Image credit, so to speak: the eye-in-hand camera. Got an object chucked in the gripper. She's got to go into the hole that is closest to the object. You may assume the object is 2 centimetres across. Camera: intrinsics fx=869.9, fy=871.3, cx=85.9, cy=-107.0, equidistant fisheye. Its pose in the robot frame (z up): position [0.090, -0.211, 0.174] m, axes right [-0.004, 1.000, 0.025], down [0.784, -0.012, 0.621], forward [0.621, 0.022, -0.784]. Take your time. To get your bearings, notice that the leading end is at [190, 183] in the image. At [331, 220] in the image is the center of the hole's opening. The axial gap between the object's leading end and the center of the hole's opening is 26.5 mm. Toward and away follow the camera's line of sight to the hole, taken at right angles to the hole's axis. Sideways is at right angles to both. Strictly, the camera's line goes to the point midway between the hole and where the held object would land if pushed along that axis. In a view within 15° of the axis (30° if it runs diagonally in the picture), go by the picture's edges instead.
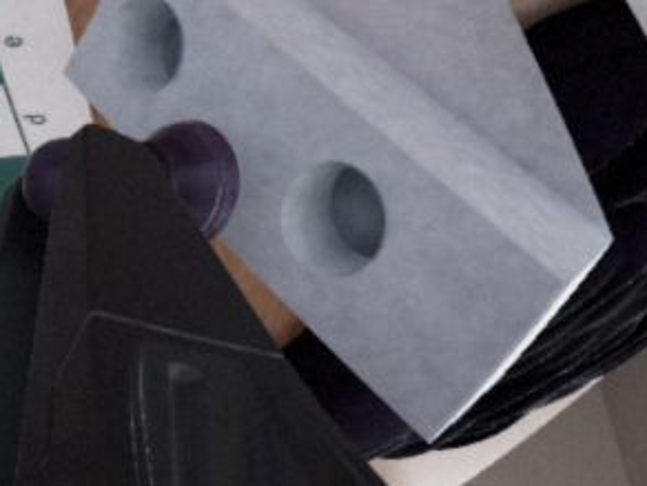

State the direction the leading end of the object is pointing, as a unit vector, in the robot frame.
[0.57, 0.75, -0.33]

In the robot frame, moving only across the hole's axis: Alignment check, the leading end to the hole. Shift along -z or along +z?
+z
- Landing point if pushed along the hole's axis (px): [279, 169]
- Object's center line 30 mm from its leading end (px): [41, 180]
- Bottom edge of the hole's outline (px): [342, 277]
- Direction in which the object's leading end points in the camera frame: [0.74, 0.24, 0.63]

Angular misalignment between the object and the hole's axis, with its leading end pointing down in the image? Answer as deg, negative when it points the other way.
5.3

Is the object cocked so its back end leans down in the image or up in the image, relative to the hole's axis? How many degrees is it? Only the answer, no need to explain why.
Up, 5.3°

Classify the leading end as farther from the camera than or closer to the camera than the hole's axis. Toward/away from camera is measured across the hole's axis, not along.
Farther
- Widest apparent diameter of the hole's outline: 118 px
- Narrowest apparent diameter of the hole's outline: 104 px

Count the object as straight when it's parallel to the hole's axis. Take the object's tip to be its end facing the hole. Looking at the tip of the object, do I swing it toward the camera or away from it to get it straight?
Away

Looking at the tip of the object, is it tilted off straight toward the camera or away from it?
Toward

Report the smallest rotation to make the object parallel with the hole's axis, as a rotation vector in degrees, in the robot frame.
[-5, 3, -1]
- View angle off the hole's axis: 29.5°
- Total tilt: 5.8°
